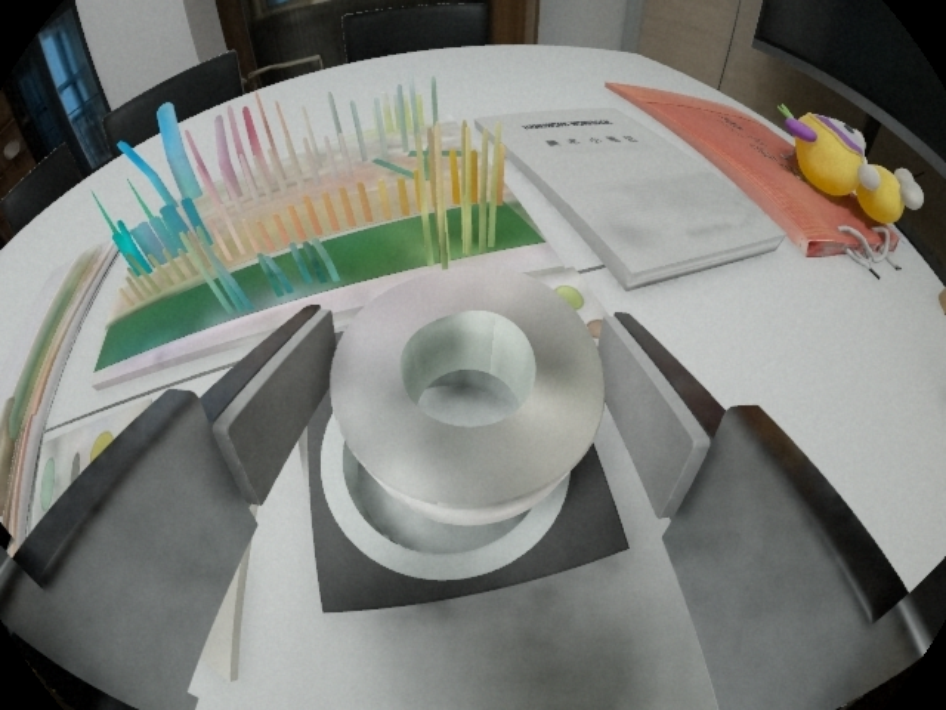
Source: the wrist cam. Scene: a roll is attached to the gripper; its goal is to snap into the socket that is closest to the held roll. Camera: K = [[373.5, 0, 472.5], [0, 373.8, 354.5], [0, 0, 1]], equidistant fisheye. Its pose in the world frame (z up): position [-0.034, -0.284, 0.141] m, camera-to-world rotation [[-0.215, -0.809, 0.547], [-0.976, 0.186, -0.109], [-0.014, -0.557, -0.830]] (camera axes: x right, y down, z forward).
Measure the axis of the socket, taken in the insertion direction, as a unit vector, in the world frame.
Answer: [0.00, 0.00, -1.00]
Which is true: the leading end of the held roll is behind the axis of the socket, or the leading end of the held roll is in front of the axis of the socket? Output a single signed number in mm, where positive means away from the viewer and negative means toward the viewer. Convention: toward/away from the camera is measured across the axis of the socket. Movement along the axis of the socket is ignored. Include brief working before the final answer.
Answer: Leading end at (468, 415), socket at (442, 449)
Gap along the axis ≈ 11.8 mm
Pushed straight in, it lands at (469, 430)
Its miss has a component of 15.9 px away from the viewer
Scale that way ≈ 2.88 px/mm
Offset = 15.9 / 2.88 = 5.5 mm
Answer: 5.5
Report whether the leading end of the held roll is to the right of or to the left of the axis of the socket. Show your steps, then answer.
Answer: Leading end at (468, 415), socket at (442, 449)
Gap along the axis ≈ 11.8 mm
Pushed straight in, it lands at (469, 430)
Its miss has a component of 29.5 px to the right
Scale that way ≈ 3.1 px/mm
Offset = 29.5 / 3.1 = 9.5 mm
Answer: Right
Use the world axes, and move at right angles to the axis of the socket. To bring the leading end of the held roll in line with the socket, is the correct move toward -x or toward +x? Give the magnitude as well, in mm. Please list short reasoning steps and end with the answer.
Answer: Move to the right ≈ -9.5 mm, along [-0.06, -1.00, 0.00]
Move away from the viewer ≈ -5.5 mm, along [1.00, -0.06, 0.00]
x: -9.5 × -0.06 + -5.5 × 1.0 = -4.9 mm
Answer: 4.9 mm -x
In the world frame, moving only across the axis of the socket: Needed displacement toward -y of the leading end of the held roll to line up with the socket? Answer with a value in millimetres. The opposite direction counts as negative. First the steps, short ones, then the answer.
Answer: Move to the right ≈ -9.5 mm, along [-0.06, -1.00, 0.00]
Move away from the viewer ≈ -5.5 mm, along [1.00, -0.06, 0.00]
y: -9.5 × -1.0 + -5.5 × -0.06 = 9.8 mm
Answer: -9.8
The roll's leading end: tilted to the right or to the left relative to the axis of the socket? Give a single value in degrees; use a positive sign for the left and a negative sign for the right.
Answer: 1
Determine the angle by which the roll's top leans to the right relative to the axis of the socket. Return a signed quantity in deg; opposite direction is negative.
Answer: 1
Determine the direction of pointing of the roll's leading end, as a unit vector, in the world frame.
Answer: [0.01, 0.02, -1.00]
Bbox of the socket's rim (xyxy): [343, 361, 546, 554]
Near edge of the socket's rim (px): (458, 554)
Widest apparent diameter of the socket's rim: 205 px
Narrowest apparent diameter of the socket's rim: 191 px
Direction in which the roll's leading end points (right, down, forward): [-0.01, 0.55, 0.84]
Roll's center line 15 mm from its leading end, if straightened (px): (467, 391)
